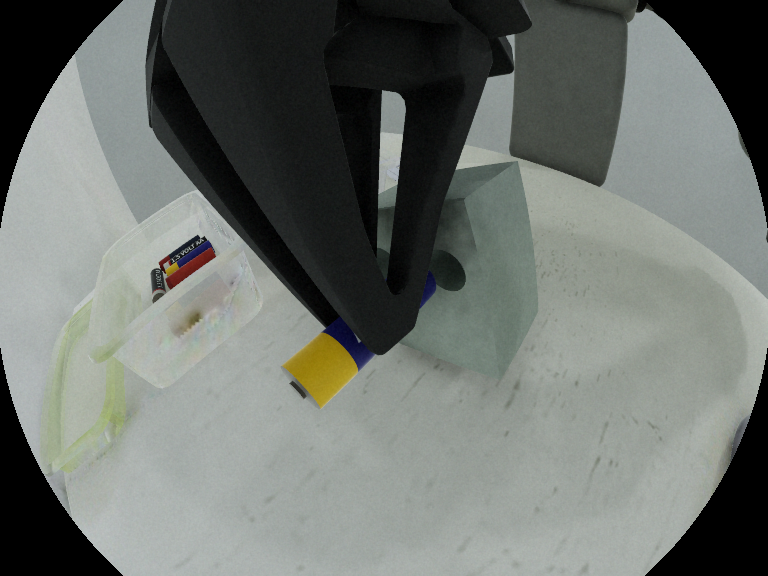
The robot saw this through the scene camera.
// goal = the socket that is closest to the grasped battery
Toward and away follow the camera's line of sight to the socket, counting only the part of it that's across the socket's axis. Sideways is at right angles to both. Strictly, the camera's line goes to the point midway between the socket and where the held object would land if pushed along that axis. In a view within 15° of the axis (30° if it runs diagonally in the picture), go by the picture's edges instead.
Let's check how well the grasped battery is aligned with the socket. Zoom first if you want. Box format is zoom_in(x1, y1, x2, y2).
zoom_in(290, 210, 510, 430)
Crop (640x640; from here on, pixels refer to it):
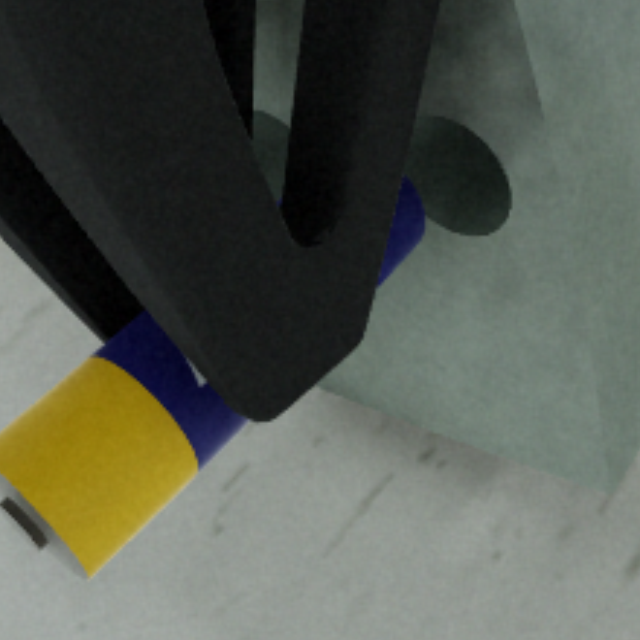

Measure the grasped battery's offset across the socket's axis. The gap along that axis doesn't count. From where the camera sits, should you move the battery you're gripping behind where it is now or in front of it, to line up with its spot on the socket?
In front

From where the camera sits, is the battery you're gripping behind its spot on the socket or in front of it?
Behind

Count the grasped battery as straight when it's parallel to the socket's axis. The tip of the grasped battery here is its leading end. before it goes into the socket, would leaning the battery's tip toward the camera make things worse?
no

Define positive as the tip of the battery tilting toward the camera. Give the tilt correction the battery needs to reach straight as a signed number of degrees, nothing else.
6
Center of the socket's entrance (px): (449, 177)
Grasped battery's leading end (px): (373, 201)
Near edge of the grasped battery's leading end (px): (404, 170)
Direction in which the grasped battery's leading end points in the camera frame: [0.62, -0.53, 0.57]
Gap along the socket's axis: 3.4 mm
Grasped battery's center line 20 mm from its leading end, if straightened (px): (247, 315)
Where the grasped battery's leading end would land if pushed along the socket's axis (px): (391, 184)
